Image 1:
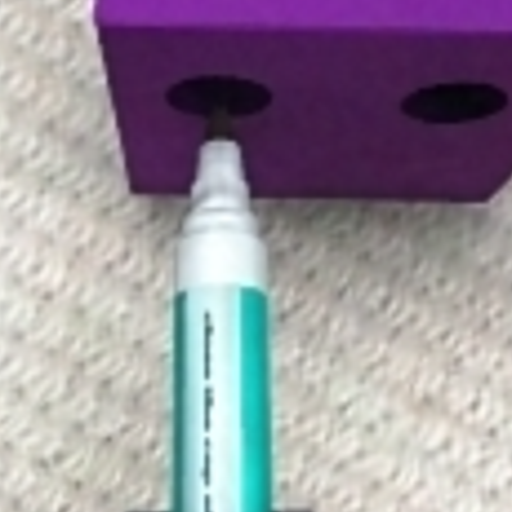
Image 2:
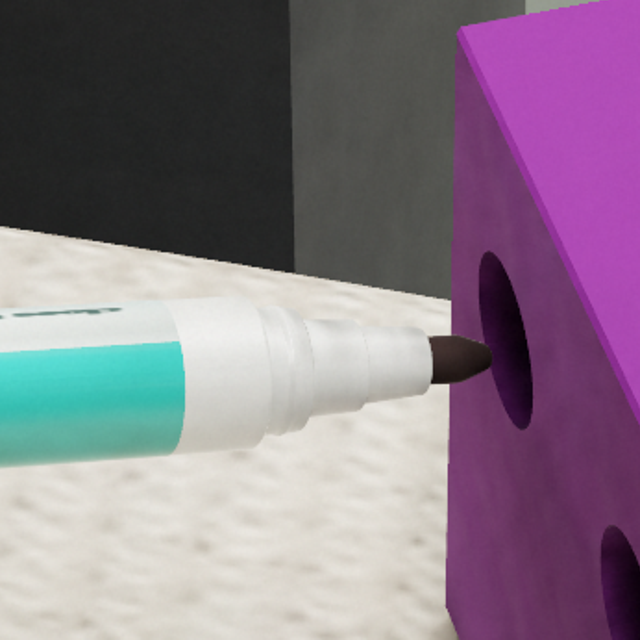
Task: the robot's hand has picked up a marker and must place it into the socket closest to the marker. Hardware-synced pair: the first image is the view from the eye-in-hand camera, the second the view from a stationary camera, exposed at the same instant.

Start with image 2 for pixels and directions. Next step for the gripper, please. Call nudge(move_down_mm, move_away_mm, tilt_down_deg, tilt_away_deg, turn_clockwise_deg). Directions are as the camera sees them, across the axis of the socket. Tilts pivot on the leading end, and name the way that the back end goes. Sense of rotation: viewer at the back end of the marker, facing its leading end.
nudge(-1.3, -1.1, 7, 8, 0)
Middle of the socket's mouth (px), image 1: (219, 97)
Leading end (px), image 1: (219, 111)
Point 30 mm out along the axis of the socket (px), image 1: (217, 267)
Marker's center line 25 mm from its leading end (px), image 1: (220, 241)
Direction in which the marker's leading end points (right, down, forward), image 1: [-0.01, -0.97, 0.24]
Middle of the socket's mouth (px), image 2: (505, 340)
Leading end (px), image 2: (490, 356)
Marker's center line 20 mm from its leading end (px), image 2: (309, 368)
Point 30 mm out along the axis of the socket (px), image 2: (227, 396)
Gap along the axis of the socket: 2 mm
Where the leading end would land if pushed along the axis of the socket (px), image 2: (505, 353)
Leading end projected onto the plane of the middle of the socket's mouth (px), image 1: (219, 101)
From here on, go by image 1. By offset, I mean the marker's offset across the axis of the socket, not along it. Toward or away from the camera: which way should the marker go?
Toward the camera
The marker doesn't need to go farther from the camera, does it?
No, it doesn't.
